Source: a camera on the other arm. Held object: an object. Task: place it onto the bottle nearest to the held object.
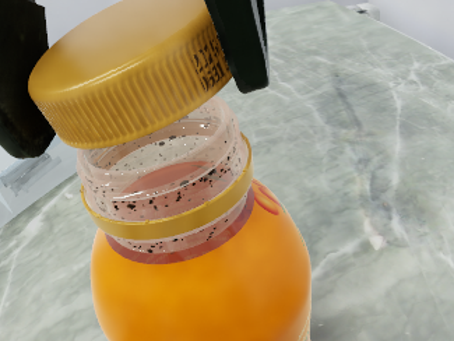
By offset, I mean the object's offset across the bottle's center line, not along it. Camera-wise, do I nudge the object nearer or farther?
farther

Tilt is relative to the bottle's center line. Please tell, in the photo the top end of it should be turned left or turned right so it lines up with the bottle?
right

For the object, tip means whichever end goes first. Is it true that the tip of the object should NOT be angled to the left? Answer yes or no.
no

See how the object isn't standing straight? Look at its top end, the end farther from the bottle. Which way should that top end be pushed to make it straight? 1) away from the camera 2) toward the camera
1

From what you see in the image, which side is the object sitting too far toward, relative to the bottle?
The right

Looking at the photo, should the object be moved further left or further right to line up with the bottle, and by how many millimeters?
Further left, 2 mm
